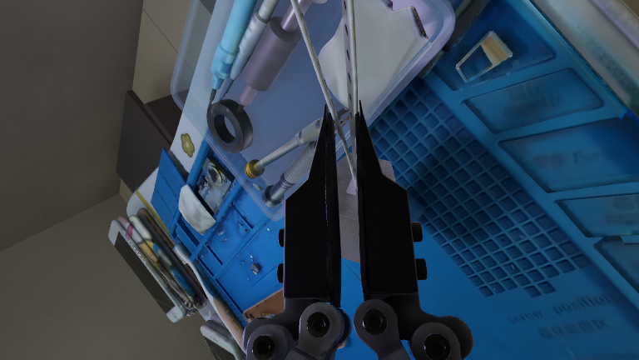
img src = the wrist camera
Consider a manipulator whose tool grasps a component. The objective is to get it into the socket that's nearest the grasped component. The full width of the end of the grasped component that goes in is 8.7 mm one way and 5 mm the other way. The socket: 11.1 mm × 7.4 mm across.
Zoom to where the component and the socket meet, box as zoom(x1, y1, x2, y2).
zoom(300, 110, 400, 210)
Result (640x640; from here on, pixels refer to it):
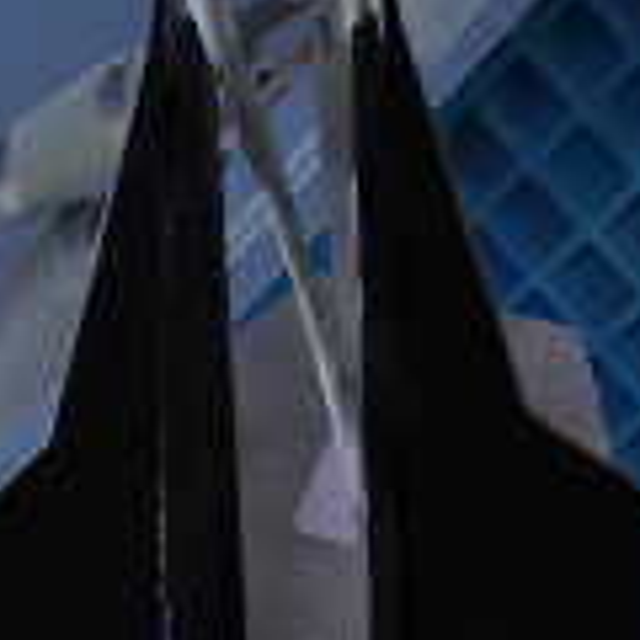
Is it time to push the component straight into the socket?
No. Swing the component's tail end 3° to the right and 4° further from the camera, pivoting on its leading end. Roll it 33° clockwise, as seen from its tail end. Then slide it straight in.
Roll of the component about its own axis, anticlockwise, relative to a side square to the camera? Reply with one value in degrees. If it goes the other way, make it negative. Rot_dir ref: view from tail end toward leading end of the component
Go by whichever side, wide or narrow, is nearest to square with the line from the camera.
5
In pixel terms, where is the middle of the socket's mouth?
(369, 477)
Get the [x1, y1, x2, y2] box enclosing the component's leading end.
[330, 405, 400, 509]
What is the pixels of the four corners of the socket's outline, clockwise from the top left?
(346, 400), (448, 426), (394, 557), (289, 528)
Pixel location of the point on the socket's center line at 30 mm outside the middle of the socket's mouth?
(341, 183)
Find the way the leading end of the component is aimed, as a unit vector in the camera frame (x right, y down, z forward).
[0.18, 0.51, 0.84]
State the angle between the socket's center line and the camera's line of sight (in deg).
34°
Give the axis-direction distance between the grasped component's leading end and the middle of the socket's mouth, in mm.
2 mm
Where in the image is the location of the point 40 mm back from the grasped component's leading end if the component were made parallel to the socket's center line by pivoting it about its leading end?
(322, 28)
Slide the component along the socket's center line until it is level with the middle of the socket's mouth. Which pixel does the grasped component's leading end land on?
(366, 475)
